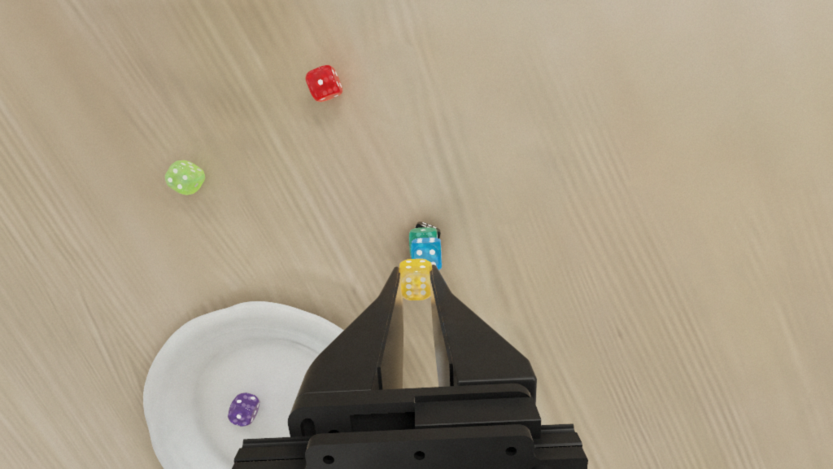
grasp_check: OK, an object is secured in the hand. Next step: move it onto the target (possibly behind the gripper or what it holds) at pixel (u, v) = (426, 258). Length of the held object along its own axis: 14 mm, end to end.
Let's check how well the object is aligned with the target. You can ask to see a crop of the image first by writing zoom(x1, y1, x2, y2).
zoom(360, 210, 460, 310)
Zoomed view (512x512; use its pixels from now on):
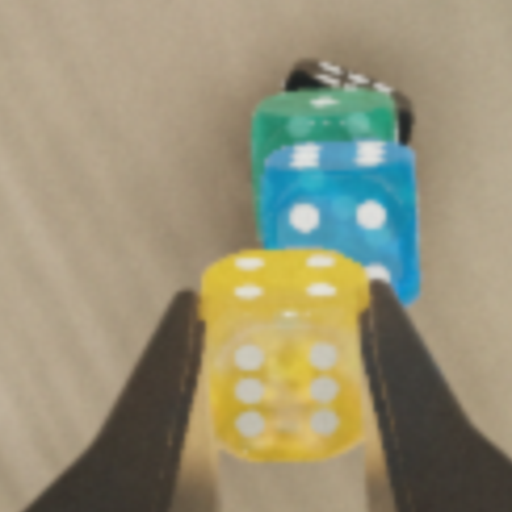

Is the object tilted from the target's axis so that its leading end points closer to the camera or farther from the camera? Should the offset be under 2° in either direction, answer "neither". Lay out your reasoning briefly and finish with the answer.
If it were straight, the object would be seen about 19° from end-on
It's seen about 24° from end-on
Its tail end leans 24 - 19 = 5° farther from the camera, so its leading end points closer to the camera
Final answer: Closer

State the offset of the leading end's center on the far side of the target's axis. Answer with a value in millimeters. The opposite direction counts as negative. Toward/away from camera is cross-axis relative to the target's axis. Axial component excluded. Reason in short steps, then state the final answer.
Leading end at (286, 318), target at (339, 248)
Gap along the axis ≈ 8.0 mm
Pushed straight on, it lands at (292, 290)
Its miss has a component of 50.1 px farther from the camera
Scale that way ≈ 10.59 px/mm
Offset = 50.1 / 10.59 = 4.7 mm
Final answer: 4.7

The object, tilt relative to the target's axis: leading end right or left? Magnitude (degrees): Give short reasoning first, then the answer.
Leading end at (286, 318)
10 mm back along its center line: (286, 368)
If it were straight, that would be at (278, 356)
The difference has a component of 9.8 px right
At about 12.19 px/mm, that's 9.8 / 12.19 = 0.8 mm
Its tail end leans asin(0.8 / 10) = 5° that way, so its leading end points left
Final answer: 5° left

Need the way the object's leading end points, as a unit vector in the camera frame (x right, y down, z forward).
[0.00, -0.33, 0.94]
